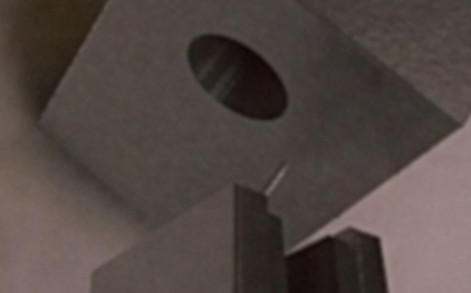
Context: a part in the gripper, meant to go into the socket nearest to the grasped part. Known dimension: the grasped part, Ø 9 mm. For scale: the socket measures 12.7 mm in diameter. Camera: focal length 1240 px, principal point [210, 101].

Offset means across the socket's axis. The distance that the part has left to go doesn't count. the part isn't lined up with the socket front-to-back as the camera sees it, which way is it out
back, away from the camera
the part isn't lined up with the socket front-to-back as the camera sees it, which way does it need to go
forward, toward the camera
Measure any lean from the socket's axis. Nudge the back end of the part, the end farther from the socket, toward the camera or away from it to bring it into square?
Toward the camera
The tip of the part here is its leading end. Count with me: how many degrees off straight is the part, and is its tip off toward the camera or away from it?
4 degrees, toward the camera.
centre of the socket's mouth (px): [236, 78]
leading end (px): [291, 157]
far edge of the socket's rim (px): [220, 104]
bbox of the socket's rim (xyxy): [187, 33, 288, 121]
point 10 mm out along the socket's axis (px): [187, 142]
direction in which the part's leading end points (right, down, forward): [0.55, -0.70, 0.45]
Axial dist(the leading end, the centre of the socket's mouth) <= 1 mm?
yes
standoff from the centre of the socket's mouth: 0 mm
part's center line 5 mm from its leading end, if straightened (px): [268, 189]
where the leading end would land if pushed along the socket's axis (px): [292, 154]
